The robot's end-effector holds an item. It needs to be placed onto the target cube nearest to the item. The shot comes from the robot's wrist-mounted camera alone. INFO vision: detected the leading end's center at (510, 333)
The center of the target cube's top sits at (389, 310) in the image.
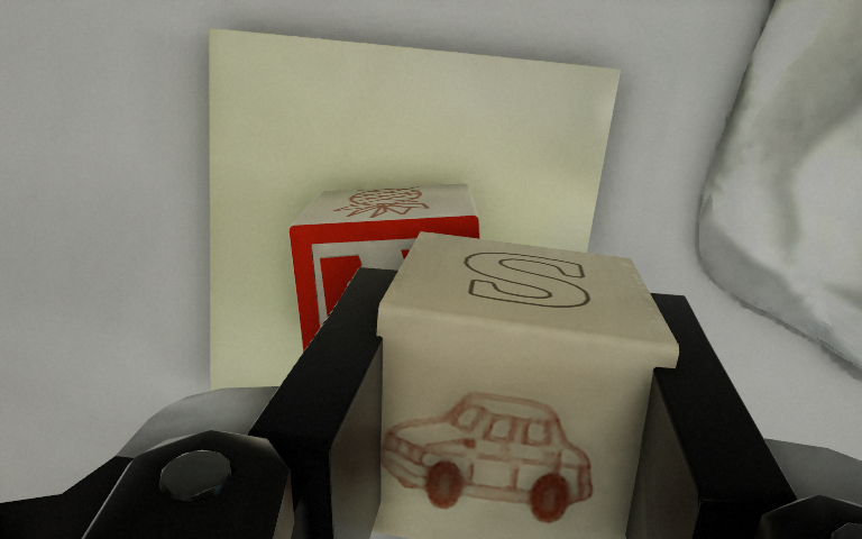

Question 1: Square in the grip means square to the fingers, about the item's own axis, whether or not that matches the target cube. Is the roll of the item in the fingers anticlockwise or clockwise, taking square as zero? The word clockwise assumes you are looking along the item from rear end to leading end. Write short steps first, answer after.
Across its leading end, its midline runs from (413, 319) to (610, 347)
Square in the fingers, that would run from (413, 324) to (610, 342)
So it's rolled about 3° clockwise
=> clockwise
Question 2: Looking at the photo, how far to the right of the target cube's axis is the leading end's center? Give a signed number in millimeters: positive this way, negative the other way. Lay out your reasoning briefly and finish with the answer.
Leading end at (510, 333), target cube at (389, 310)
Gap along the axis ≈ 4.9 mm
Pushed straight on, it lands at (506, 320)
Its miss has a component of 116.2 px to the right
Scale that way ≈ 6.3 px/mm
Offset = 116.2 / 6.3 = 18.4 mm
=> 18.4
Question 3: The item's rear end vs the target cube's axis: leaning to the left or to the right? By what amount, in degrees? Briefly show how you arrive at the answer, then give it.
Leading end at (510, 333)
30 mm back along its center line: (505, 450)
If it were straight, that would be at (542, 449)
The difference has a component of 36.0 px to the left
At about 9.33 px/mm, that's 36.0 / 9.33 = 3.9 mm
Its rear end leans asin(3.9 / 30) = 7° that way, so its leading end points to the right
=> 7° left
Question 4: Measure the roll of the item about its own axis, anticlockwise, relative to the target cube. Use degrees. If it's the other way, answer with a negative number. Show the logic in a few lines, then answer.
Across its leading end, its midline runs from (413, 319) to (610, 347)
Matched to the target cube, that would run from (413, 332) to (611, 333)
So it's rolled about 9° clockwise
=> -9
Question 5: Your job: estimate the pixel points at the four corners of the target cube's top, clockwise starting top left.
(285, 224), (480, 214), (485, 389), (307, 397)
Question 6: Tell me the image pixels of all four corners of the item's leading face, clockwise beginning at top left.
(421, 228), (629, 255), (592, 429), (405, 400)
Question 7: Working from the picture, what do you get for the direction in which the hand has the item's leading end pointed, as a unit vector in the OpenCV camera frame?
[0.13, -0.33, 0.94]
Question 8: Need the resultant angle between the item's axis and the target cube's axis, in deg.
7
